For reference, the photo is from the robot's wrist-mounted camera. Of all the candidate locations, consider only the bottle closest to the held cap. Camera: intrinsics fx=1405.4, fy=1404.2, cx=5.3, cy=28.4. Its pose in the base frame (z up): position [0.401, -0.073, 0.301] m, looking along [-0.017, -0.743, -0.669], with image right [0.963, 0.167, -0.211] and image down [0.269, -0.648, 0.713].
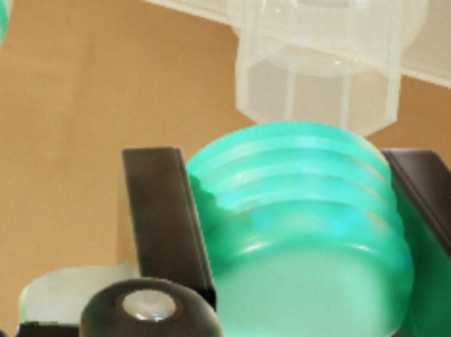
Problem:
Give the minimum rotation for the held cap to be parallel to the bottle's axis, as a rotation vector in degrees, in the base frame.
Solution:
[5, -11, 0]
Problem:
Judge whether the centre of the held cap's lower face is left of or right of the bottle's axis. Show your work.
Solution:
Leading end at (279, 190), bottle at (316, 92)
Gap along the axis ≈ 12.2 mm
Pushed straight on, it lands at (287, 112)
Its miss has a component of 26.7 px left
Scale that way ≈ 8.41 px/mm
Offset = 26.7 / 8.41 = 3.2 mm
Answer: Left
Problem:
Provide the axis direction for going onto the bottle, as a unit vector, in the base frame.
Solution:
[0.00, 0.00, -1.00]
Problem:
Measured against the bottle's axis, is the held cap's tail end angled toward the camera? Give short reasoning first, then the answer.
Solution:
Leading end at (279, 190)
10 mm back along its center line: (291, 259)
If it were straight, that would be at (272, 260)
The difference has a component of 1.5 px toward the camera
At about 5.16 px/mm, that's 1.5 / 5.16 = 0.3 mm
Its tail end leans asin(0.3 / 10) = 2° that way, so its leading end points away from the camera
Answer: Yes
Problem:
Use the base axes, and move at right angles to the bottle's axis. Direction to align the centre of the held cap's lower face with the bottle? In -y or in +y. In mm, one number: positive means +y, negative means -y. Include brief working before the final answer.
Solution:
Move right ≈ 3.2 mm, along [0.97, 0.26, 0.00]
Move away from the camera ≈ -4.1 mm, along [0.26, -0.97, 0.00]
y: 3.2 × 0.26 + -4.1 × -0.97 = 4.8 mm
Answer: 4.8
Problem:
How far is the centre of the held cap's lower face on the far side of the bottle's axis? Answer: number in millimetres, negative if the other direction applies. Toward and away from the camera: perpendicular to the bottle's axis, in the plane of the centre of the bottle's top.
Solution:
4.1
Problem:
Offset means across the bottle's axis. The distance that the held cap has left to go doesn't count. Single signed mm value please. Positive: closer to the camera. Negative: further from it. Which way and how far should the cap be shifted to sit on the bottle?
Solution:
4.1
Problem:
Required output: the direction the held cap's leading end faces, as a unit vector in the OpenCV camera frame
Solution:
[0.01, -0.70, 0.72]
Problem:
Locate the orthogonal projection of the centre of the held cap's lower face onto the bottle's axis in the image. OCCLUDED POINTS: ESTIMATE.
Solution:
(309, 171)
